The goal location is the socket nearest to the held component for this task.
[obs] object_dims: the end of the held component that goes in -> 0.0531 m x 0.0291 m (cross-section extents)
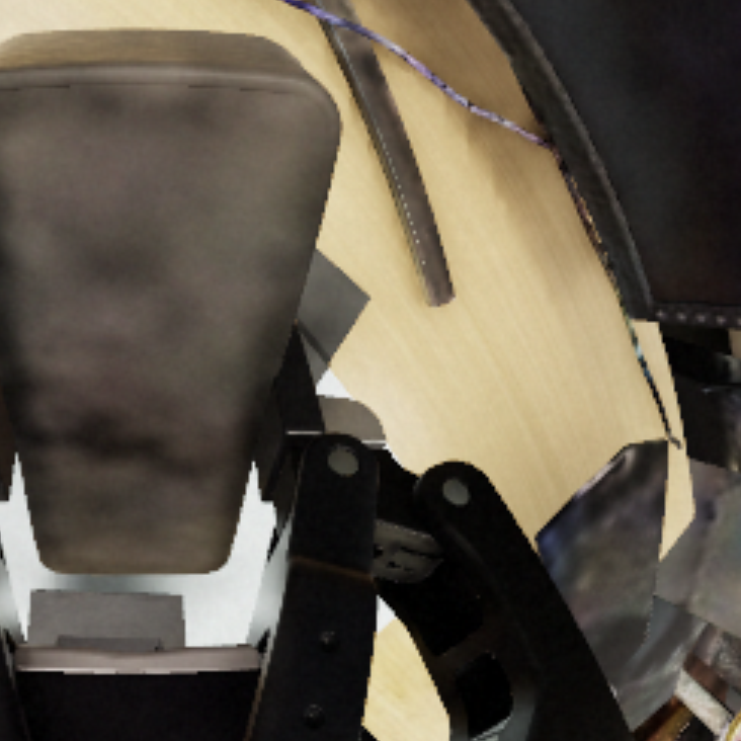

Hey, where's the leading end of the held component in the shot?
[133, 533]
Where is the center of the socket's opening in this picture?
[109, 665]
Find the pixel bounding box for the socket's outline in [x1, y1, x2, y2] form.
[54, 635, 164, 694]
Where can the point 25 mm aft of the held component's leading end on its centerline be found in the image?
[133, 484]
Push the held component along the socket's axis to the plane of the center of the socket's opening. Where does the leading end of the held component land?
[108, 666]
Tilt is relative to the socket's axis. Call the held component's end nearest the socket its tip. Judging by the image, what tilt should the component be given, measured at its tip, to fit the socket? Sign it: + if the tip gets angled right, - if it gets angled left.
-5°
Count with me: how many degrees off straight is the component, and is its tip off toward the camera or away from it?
2 degrees, away from the camera.
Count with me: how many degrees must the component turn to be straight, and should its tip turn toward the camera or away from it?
2 degrees, toward the camera.
